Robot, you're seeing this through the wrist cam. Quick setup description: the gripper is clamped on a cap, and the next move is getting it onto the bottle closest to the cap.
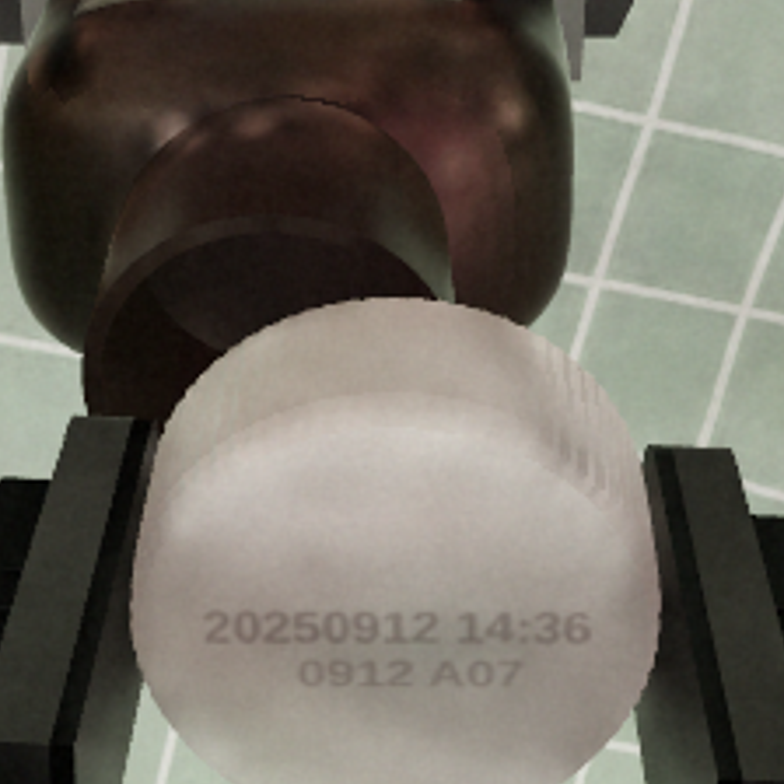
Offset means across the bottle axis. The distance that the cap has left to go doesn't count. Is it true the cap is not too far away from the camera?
No
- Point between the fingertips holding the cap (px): (395, 563)
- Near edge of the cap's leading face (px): (408, 294)
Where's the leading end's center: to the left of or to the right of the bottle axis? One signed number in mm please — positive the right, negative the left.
11.4
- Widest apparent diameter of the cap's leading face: 495 px
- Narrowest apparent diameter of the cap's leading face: 404 px
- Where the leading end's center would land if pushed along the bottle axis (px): (395, 403)
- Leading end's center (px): (397, 507)
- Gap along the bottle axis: 14.7 mm
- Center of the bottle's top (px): (271, 381)
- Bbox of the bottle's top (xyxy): [81, 213, 461, 534]
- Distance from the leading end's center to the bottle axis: 11.5 mm
